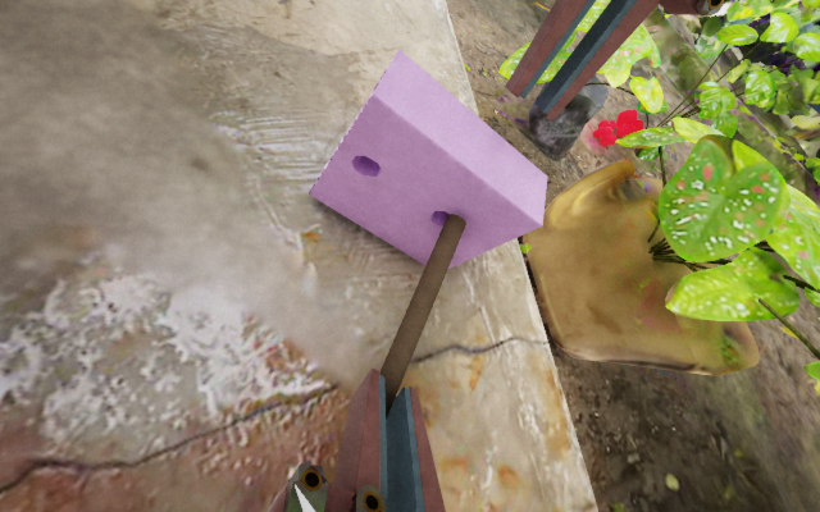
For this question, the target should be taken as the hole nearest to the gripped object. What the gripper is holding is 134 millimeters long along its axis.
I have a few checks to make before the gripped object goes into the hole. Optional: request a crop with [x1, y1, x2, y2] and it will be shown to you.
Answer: [400, 170, 530, 300]
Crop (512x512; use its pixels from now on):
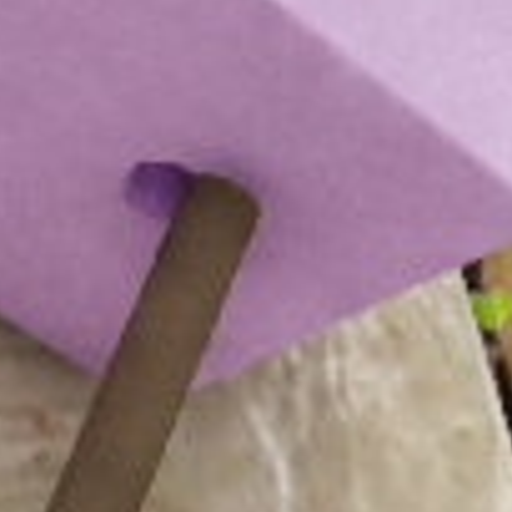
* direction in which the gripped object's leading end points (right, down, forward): [0.39, -0.84, 0.38]
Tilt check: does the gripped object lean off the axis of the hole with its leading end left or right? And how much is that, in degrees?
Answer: right, 6°
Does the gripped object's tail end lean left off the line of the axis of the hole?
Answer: yes
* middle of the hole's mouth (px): (173, 196)
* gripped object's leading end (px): (224, 196)
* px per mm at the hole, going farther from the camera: 3.9
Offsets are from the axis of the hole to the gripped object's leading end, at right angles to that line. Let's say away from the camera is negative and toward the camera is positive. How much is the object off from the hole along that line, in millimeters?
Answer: +5.1 mm
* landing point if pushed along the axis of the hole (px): (225, 189)
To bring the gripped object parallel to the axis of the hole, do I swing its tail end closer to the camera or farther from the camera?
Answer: closer
